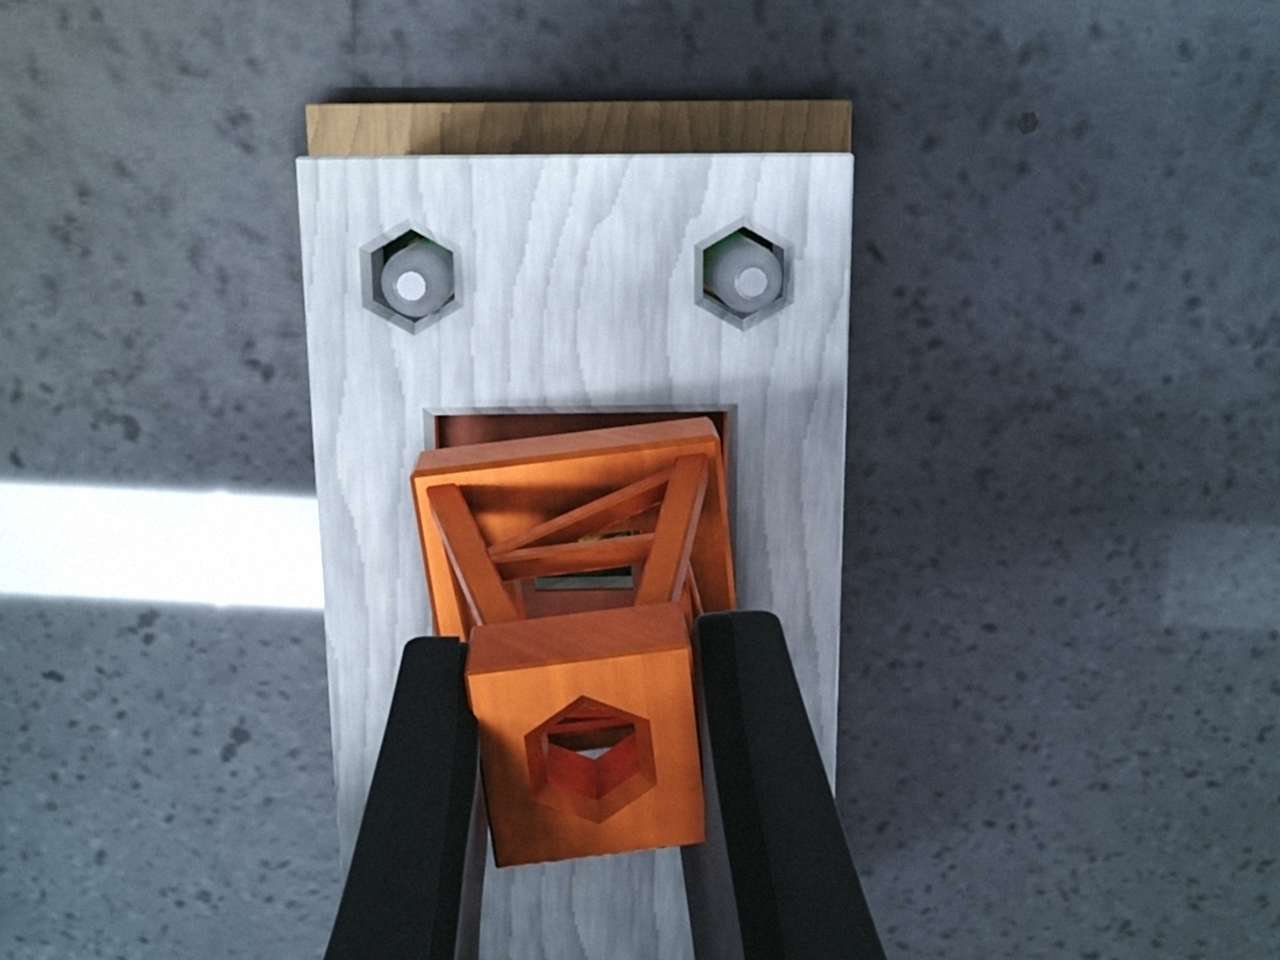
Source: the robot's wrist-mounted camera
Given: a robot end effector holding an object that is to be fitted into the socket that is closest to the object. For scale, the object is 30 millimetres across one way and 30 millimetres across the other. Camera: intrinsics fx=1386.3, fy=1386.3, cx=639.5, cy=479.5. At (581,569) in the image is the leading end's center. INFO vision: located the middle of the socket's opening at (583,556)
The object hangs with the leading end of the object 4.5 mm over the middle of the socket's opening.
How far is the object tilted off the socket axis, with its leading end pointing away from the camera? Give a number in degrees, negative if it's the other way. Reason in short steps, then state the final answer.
If it were straight, the object would be seen about 17° from end-on
It's seen about 21° from end-on
Its rear end leans 21 - 17 = 4° away from the camera, so its leading end points toward the camera
So: -4

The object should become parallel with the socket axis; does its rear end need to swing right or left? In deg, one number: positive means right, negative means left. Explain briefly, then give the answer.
Leading end at (581,569)
30 mm back along its center line: (588,696)
If it were straight, that would be at (581,676)
The difference has a component of 6.6 px right
At about 12.0 px/mm, that's 6.6 / 12.0 = 0.5 mm
Its rear end leans asin(0.5 / 30) = 1° that way, so its leading end points left
So: -1

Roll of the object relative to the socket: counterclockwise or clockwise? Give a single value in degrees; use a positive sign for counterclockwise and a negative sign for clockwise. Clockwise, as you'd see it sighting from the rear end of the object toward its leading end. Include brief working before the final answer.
Across its leading end, its midline runs from (438,587) to (724,552)
Matched to the socket, that would run from (437,573) to (725,566)
So it's rolled about 6° counterclockwise
So: 6

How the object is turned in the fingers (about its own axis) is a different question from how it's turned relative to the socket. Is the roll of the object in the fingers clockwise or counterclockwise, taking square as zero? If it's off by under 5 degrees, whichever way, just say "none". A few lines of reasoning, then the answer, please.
Across its leading end, its midline runs from (438,587) to (724,552)
Square in the fingers, that would run from (437,571) to (725,568)
So it's rolled about 7° counterclockwise
So: counterclockwise

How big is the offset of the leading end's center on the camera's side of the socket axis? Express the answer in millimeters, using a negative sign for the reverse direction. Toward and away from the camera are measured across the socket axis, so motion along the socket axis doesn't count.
-0.1
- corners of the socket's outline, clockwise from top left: (427,412), (733,408), (730,692), (439,698)
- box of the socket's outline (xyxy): [427, 408, 733, 698]
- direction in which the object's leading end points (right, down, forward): [-0.06, -0.29, 0.95]
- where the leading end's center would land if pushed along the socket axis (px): (581,557)
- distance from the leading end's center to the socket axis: 0.2 mm
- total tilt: 4 degrees
